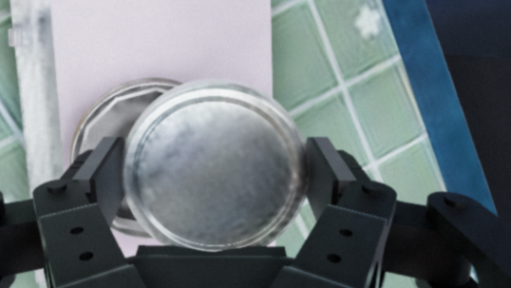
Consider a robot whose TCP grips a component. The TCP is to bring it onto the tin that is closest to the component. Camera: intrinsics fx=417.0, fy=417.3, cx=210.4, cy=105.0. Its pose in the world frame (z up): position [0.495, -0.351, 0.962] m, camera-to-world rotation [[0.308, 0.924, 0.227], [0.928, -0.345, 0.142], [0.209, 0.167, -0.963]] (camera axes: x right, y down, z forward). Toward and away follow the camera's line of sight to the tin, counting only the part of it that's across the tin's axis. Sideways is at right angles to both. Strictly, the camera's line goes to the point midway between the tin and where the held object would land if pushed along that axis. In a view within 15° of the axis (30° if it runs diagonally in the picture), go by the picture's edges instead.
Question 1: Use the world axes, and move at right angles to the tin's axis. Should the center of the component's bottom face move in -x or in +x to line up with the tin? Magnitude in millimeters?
4.9 mm -x

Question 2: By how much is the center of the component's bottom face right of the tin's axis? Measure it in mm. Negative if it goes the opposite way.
19.7

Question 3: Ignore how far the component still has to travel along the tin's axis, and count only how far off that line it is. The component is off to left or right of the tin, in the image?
Right

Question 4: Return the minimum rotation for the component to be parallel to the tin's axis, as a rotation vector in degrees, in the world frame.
[-14, 1, 0]

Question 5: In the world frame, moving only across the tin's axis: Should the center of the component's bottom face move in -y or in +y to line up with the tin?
-y

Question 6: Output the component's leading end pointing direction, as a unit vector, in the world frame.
[0.02, 0.24, -0.97]

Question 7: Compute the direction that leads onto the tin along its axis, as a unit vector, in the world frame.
[0.00, 0.00, -1.00]

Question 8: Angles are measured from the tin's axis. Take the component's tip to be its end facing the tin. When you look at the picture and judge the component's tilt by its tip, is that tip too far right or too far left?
The tip is too far right.

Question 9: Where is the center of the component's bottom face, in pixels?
[215, 167]

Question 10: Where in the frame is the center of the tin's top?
[155, 163]

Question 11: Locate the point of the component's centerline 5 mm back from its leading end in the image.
[214, 172]

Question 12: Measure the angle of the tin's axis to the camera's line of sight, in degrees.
18

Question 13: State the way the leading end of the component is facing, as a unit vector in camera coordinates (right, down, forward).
[0.02, -0.23, 0.97]

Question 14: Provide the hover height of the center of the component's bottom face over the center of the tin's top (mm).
15.3

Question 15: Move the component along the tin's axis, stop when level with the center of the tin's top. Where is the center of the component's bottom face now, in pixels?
[206, 155]

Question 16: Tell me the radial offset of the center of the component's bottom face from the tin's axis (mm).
20.9
